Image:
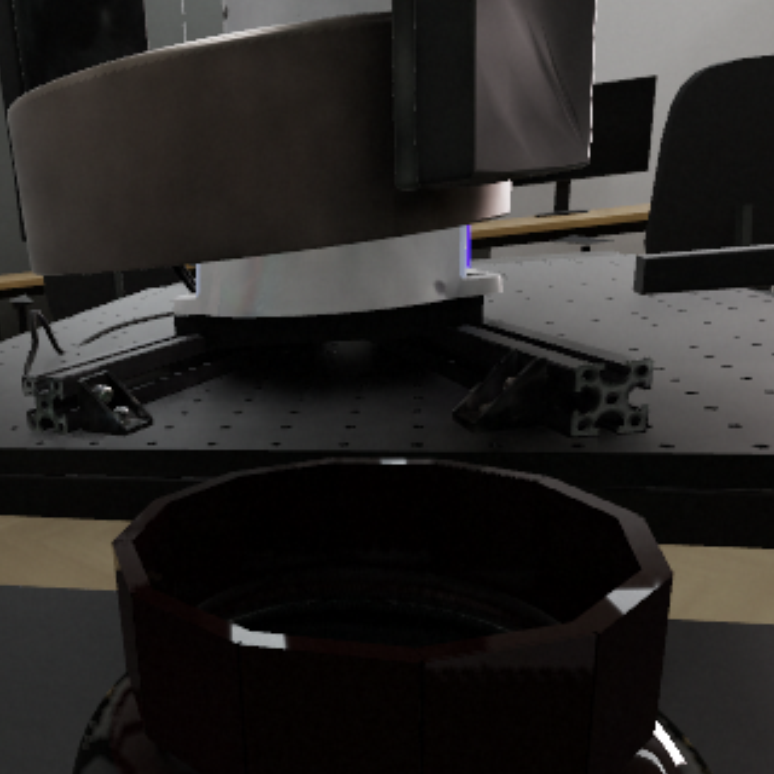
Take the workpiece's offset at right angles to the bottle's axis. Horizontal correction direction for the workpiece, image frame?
right
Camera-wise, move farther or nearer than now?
Nearer
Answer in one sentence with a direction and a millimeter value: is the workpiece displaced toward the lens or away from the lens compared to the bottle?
It is displaced 27 mm away from the lens.
